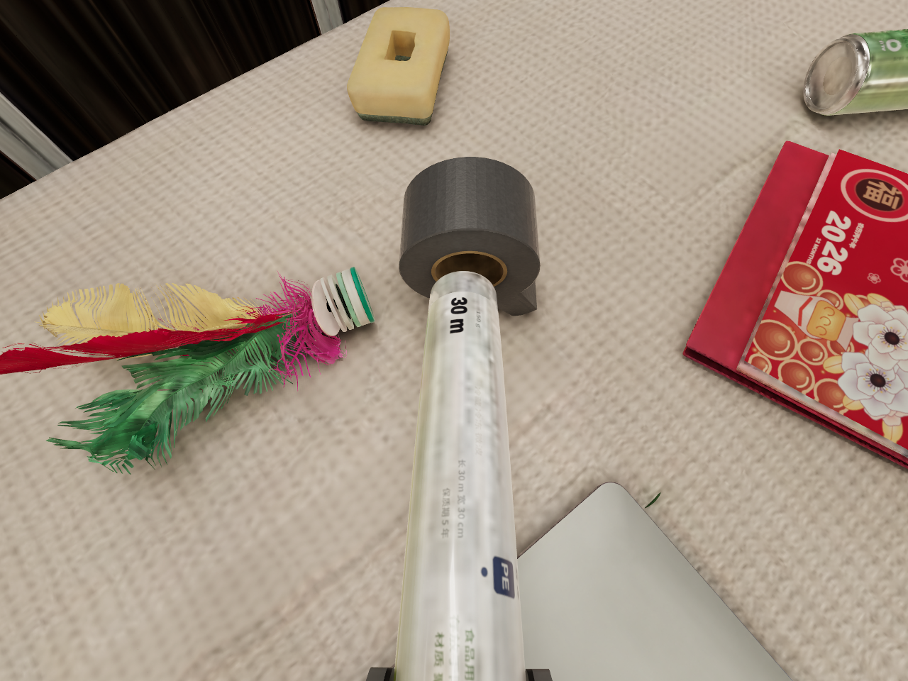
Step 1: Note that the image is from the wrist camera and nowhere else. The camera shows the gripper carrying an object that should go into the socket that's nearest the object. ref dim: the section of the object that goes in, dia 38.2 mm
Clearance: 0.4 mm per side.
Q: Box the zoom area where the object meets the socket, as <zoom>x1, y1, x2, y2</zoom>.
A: <zoom>230, 251, 660, 681</zoom>
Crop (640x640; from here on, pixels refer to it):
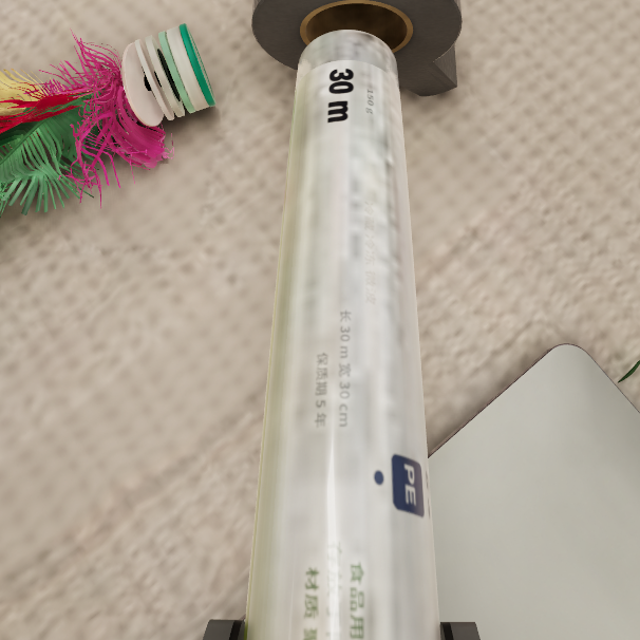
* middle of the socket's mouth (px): (356, 32)
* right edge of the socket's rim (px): (407, 32)
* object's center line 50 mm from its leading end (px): (346, 168)
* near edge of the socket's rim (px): (356, 3)
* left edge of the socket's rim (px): (305, 32)
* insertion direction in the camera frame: [0.01, -0.92, 0.39]
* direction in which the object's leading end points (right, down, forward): [0.02, -0.73, 0.69]
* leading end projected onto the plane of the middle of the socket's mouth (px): (347, 32)
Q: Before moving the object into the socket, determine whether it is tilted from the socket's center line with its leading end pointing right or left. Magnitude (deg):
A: 0 degrees
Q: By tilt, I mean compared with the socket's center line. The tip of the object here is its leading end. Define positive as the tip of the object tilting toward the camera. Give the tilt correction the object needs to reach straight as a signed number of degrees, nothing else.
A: 20
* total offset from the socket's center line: 3.3 mm
